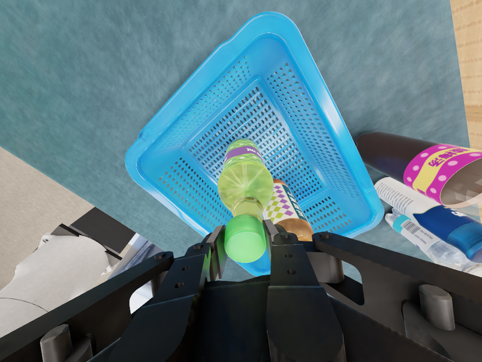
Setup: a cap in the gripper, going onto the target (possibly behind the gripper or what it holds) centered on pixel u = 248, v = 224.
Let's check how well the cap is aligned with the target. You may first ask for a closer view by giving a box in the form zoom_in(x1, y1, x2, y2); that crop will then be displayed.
zoom_in(190, 200, 290, 300)
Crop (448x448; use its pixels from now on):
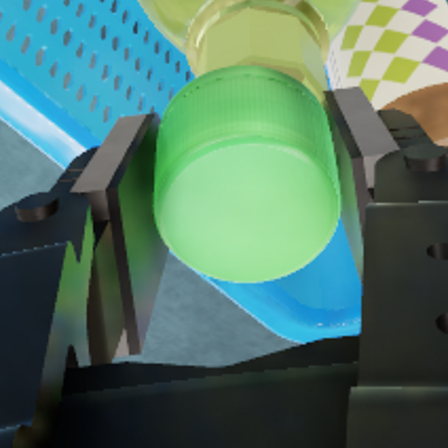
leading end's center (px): x=244, y=139
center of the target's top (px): x=263, y=108
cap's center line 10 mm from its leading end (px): x=245, y=177
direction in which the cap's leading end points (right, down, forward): [-0.01, -0.32, 0.95]
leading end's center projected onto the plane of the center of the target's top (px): x=243, y=113
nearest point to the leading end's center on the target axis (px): x=265, y=135
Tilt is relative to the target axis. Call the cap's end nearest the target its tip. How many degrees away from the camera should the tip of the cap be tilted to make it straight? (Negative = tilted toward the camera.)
-8°
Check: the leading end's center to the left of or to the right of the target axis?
left
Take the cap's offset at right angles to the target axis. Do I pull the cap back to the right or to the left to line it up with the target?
right
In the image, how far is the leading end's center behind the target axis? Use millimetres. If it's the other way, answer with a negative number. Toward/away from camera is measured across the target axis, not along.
0.7
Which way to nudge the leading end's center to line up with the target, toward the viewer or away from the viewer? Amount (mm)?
0.7 mm toward
